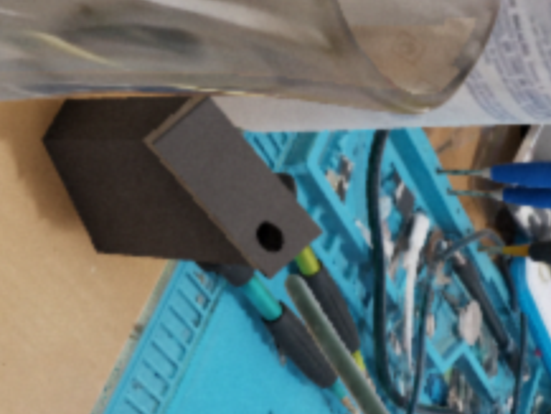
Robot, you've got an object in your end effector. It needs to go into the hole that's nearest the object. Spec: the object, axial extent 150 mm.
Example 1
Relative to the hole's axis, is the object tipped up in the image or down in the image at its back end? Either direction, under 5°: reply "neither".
Down
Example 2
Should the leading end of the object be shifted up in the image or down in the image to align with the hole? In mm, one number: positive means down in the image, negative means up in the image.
-6
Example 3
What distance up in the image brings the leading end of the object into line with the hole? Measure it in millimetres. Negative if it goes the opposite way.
6
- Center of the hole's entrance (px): (270, 237)
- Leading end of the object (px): (292, 282)
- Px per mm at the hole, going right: 4.1
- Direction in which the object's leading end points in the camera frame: [-0.25, -0.32, 0.91]
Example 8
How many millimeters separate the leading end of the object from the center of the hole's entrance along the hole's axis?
Unclear from nearly end-on: roughly 24 to 50 mm. A side view would help.
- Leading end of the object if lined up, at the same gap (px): (297, 253)
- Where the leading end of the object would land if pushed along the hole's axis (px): (265, 262)
